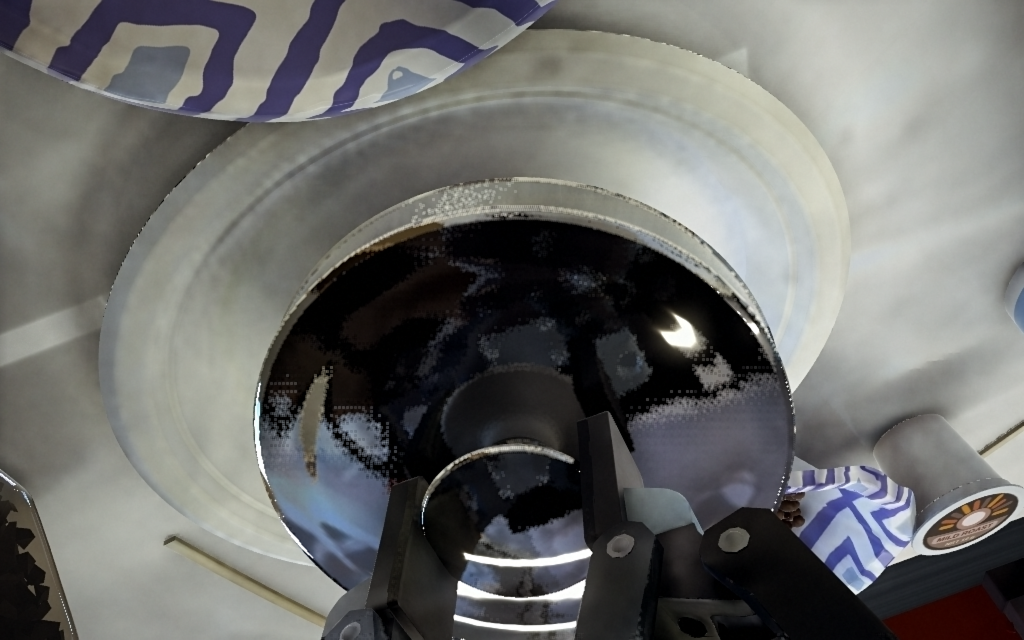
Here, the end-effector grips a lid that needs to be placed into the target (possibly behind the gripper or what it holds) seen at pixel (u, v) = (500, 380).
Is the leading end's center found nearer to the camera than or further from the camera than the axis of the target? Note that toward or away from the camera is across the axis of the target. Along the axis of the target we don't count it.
Nearer
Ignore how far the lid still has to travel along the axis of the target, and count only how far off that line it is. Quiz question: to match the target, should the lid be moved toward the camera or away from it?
Away from it
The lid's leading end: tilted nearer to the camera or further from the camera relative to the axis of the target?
Further
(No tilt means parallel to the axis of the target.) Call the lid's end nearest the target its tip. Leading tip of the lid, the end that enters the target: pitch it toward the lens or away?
Toward the lens
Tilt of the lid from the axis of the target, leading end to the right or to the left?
Right
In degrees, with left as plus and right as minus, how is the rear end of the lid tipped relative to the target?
+12°
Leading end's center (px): (523, 420)
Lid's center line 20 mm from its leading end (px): (520, 469)
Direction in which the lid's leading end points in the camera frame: [0.04, -0.47, 0.88]
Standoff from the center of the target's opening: 37.9 mm
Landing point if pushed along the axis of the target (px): (490, 319)
